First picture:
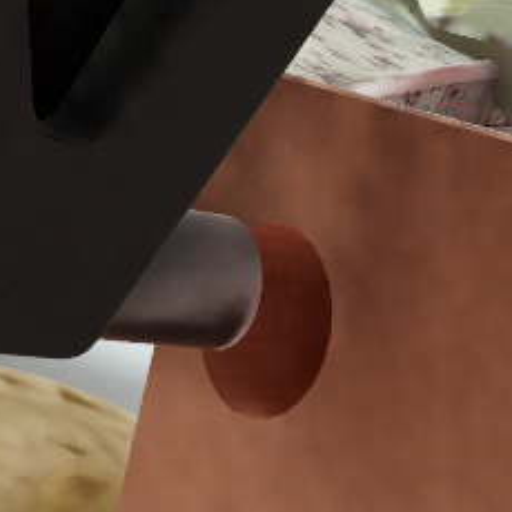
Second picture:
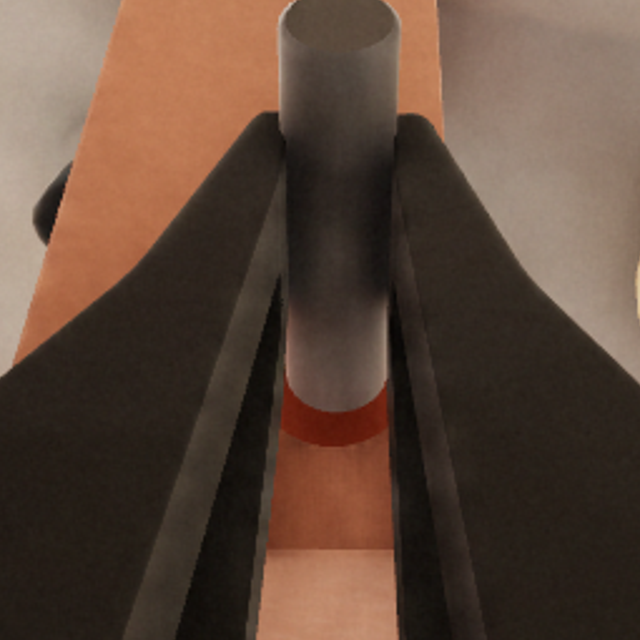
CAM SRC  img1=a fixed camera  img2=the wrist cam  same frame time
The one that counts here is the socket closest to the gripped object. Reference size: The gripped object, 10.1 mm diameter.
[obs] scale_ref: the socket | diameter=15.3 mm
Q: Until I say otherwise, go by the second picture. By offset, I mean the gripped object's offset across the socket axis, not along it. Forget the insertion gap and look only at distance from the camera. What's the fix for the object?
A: Move it away from the camera.
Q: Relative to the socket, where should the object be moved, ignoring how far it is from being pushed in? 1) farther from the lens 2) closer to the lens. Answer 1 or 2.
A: 1
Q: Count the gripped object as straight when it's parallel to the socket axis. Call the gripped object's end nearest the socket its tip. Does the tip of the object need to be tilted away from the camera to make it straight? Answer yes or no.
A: yes
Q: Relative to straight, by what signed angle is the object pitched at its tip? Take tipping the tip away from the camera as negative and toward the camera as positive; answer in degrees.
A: +2°
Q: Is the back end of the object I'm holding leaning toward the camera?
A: No.
